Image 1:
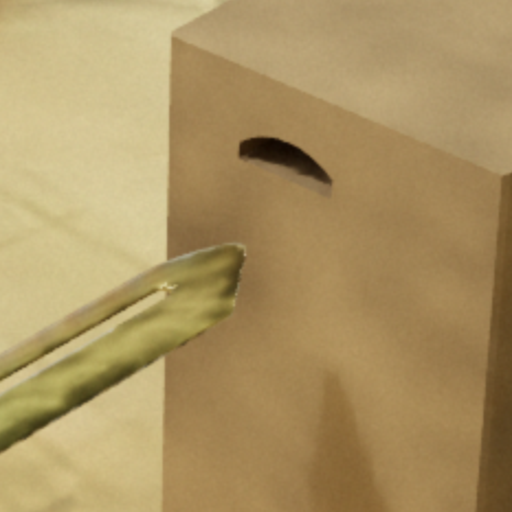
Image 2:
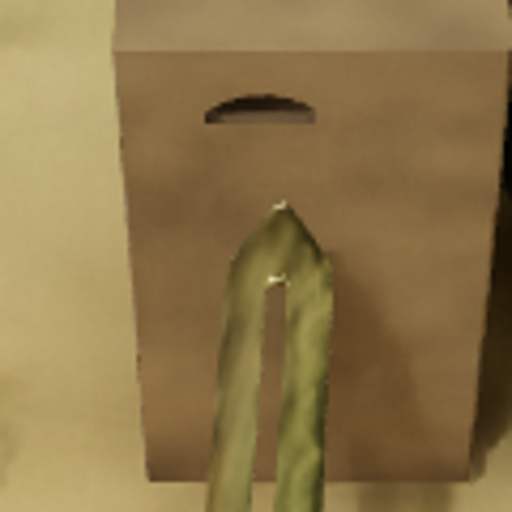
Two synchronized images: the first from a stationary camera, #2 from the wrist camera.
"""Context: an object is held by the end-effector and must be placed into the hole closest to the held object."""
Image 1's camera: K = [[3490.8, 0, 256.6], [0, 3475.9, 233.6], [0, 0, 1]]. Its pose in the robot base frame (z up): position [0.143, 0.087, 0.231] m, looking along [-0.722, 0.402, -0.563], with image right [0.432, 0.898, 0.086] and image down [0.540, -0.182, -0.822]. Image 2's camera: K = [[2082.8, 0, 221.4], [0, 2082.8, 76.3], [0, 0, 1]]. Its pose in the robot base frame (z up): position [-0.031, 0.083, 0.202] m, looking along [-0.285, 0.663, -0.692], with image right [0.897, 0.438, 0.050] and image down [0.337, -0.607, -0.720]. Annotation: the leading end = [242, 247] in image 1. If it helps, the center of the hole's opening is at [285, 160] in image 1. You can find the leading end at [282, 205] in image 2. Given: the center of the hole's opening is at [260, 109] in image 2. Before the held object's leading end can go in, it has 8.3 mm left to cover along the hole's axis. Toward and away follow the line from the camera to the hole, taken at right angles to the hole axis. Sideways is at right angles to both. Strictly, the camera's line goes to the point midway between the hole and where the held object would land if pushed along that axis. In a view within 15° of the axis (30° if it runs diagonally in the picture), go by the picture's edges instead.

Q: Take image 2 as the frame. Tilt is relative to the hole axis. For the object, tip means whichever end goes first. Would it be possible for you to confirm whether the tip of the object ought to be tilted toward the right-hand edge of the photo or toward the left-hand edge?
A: It ought to be tilted toward the left-hand edge.

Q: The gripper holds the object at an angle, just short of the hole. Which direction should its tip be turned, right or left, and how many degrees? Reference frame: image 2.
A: Left, 3 degrees

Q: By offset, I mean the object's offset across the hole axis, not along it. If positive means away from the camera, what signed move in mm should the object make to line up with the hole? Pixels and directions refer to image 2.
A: -4 mm

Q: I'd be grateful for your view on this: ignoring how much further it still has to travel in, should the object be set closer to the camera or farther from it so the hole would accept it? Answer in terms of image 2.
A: closer

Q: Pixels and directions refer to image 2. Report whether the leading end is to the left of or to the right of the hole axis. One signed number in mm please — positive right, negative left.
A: 2

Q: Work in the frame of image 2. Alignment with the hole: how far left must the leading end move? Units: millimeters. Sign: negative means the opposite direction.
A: 2

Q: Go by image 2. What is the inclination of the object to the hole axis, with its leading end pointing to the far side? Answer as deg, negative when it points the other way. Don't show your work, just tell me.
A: -4

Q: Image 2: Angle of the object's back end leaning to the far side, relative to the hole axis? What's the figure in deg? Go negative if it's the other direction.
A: 4

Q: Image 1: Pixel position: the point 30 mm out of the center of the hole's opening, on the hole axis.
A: [58, 296]

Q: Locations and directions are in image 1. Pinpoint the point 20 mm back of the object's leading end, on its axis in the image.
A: [80, 349]

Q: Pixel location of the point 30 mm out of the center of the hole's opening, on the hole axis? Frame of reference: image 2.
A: [258, 358]

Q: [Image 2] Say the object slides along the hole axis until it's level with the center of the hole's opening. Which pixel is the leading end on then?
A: [282, 141]

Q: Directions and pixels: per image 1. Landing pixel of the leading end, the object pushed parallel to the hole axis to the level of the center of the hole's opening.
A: [302, 210]
